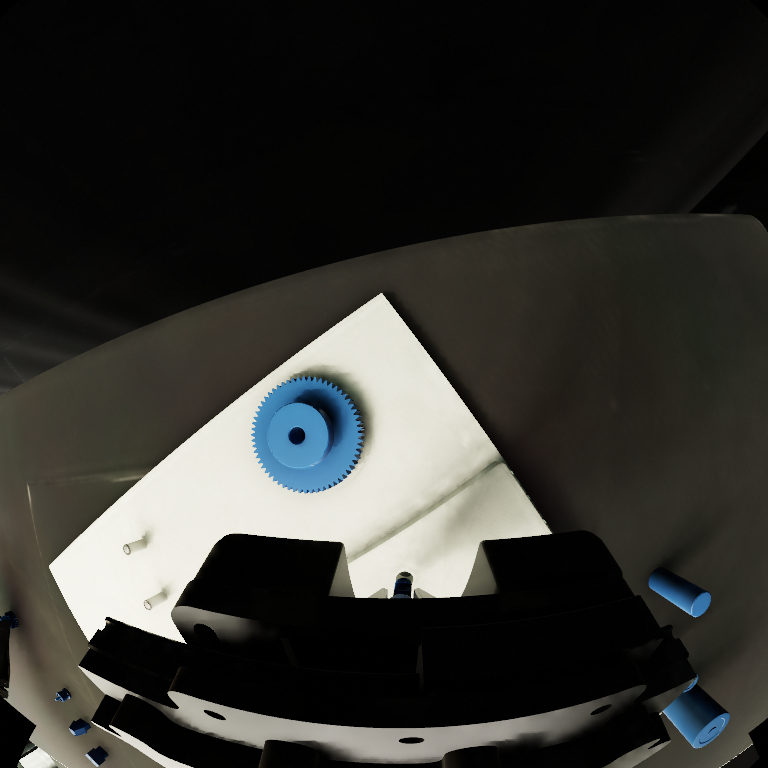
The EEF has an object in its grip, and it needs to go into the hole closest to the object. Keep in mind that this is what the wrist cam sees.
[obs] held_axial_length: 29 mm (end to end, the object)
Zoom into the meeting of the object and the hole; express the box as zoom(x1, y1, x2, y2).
zoom(360, 530, 460, 630)
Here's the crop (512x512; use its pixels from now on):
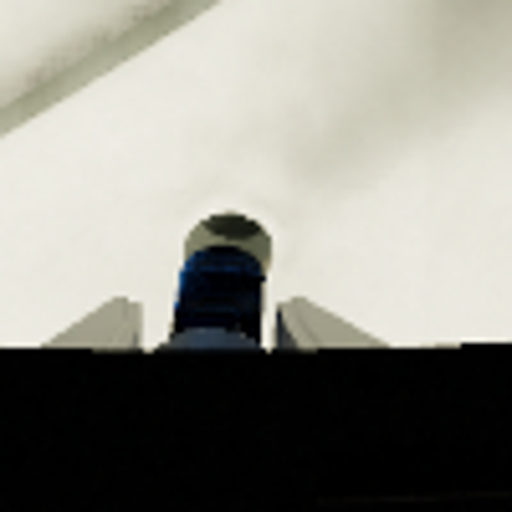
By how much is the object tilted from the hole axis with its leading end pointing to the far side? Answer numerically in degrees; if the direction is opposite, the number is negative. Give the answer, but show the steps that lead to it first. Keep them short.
If it were straight, the object would be seen about 24° from end-on
It's seen about 28° from end-on
Its tail end leans 28 - 24 = 4° to the far side, so its leading end points to the near side
Final answer: -4
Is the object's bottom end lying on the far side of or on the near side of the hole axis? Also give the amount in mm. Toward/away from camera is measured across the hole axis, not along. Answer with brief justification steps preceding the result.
Leading end at (222, 279), hole at (229, 252)
Gap along the axis ≈ 12.1 mm
Pushed straight in, it lands at (229, 232)
Its miss has a component of 20.2 px to the near side
Scale that way ≈ 8.84 px/mm
Offset = 20.2 / 8.84 = 2.3 mm
Final answer: near side, 2.3 mm
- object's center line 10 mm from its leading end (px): (216, 329)
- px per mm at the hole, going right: 10.0
